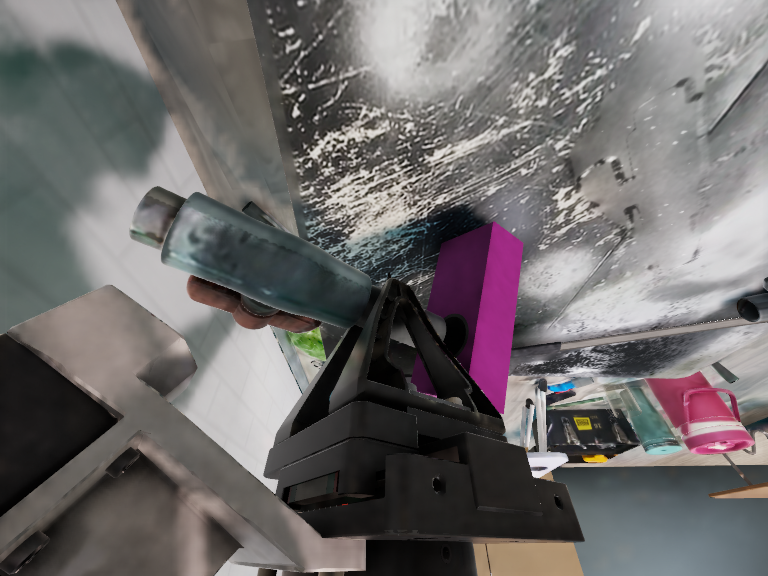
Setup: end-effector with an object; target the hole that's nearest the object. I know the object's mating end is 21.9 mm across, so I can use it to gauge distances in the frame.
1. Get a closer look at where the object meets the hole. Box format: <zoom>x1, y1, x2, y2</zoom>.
<zoom>300, 240, 490, 430</zoom>
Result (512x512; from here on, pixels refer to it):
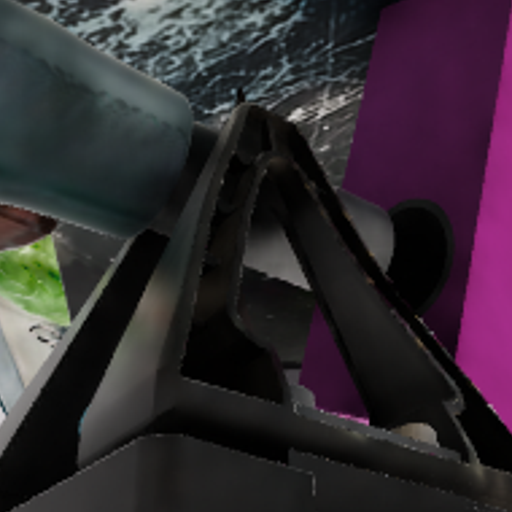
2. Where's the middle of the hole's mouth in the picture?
[401, 261]
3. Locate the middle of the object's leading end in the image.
[358, 253]
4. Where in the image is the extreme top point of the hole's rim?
[424, 207]
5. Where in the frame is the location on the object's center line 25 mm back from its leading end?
[265, 214]
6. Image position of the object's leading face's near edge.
[389, 267]
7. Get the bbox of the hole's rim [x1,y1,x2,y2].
[361, 206, 446, 318]
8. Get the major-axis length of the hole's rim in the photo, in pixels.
116
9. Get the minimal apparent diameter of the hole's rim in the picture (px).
78
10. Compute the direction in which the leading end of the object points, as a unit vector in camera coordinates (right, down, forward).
[0.82, 0.38, 0.43]
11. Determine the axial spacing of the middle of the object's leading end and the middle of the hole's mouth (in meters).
0.009
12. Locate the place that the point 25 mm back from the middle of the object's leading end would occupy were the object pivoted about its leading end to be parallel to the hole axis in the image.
[266, 212]
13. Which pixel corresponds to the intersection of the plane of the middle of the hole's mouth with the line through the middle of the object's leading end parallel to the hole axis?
[389, 266]
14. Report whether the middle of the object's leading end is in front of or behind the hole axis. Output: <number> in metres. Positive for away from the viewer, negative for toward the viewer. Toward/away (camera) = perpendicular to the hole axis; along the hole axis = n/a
0.003
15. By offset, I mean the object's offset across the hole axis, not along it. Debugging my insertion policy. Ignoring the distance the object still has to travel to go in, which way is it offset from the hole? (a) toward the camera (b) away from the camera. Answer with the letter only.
b
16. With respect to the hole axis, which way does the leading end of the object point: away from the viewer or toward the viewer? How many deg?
0°
